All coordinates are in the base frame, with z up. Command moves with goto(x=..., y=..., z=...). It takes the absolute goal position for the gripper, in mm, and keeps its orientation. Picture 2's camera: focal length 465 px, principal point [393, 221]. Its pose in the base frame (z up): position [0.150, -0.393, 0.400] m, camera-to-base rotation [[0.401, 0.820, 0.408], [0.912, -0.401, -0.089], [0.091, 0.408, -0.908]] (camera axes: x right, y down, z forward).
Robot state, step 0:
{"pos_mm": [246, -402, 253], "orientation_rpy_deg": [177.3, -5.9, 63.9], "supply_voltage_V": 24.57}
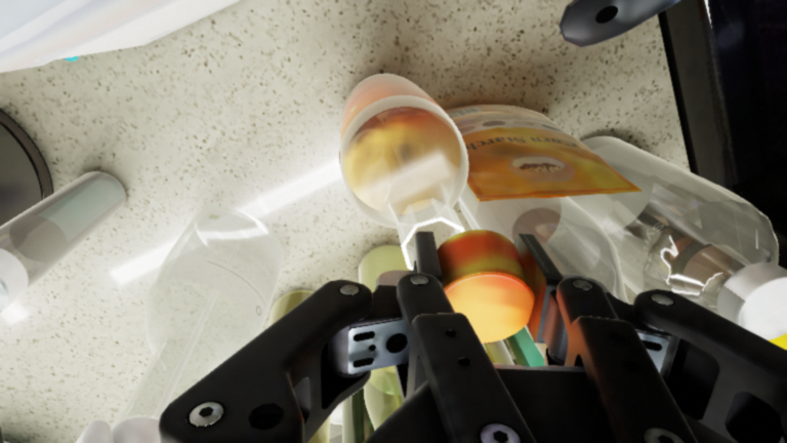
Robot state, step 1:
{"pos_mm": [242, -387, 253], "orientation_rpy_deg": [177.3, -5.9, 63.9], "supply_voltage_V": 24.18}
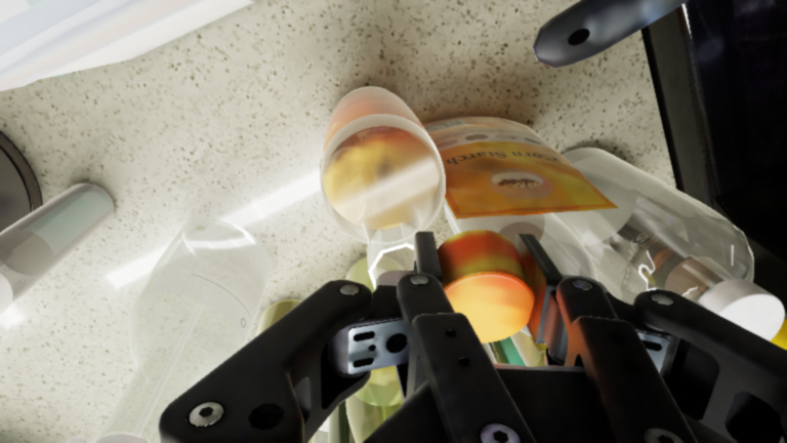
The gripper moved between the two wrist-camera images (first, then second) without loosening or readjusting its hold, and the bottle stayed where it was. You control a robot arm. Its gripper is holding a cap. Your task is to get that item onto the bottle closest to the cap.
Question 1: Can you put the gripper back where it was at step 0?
goto(x=246, y=-402, z=253)

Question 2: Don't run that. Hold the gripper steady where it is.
goto(x=242, y=-387, z=253)
